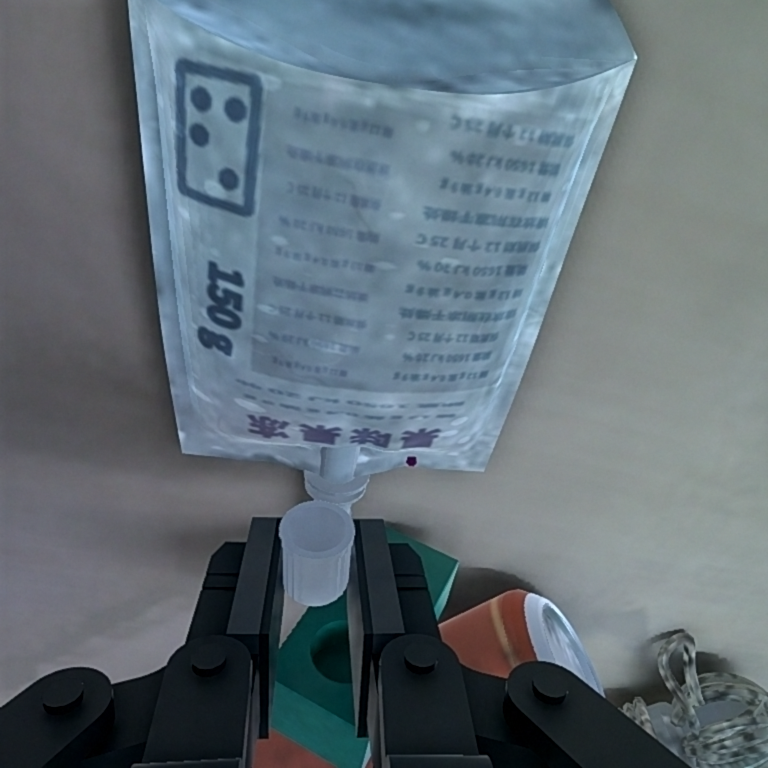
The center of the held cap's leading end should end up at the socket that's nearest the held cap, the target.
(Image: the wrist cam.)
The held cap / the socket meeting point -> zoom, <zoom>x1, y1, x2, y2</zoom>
<zoom>190, 530, 420, 760</zoom>
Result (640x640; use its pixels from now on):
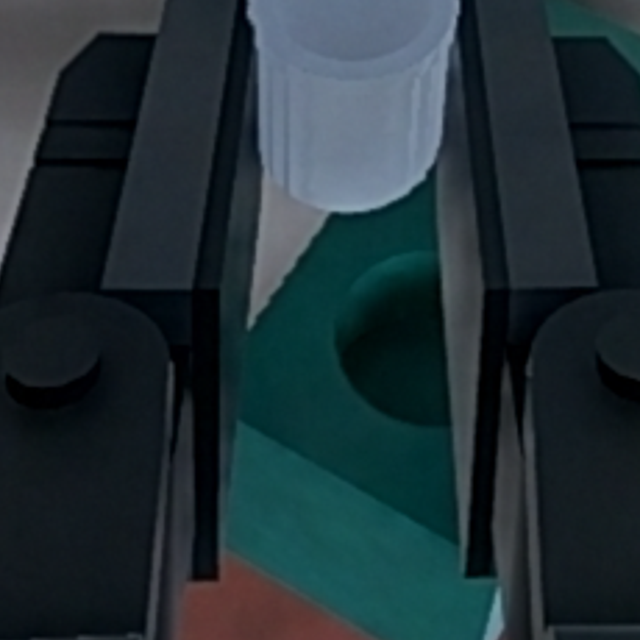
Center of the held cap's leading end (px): (348,143)
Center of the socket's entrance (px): (431,335)
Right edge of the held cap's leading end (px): (439,154)
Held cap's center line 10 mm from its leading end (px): (351,59)
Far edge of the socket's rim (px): (442,251)
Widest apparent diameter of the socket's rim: 194 px
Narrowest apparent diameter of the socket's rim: 175 px
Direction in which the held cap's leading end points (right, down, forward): [-0.08, 0.80, 0.59]
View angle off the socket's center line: 33.1°
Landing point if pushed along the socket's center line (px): (323,328)
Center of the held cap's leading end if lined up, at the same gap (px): (466,152)
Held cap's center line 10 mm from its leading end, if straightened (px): (360,56)
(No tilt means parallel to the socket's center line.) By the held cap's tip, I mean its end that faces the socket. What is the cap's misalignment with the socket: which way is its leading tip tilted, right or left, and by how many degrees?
Right, 3.5 degrees
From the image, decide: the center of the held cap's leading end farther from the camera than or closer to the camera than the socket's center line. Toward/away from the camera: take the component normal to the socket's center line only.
Closer
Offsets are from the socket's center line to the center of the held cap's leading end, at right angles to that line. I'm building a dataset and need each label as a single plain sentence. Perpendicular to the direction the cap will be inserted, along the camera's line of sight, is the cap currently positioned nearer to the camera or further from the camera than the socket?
It is positioned nearer to the camera.
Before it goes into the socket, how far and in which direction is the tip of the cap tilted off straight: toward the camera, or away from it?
1.9° away from the camera
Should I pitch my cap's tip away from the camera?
No.
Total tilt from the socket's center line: 4.0°
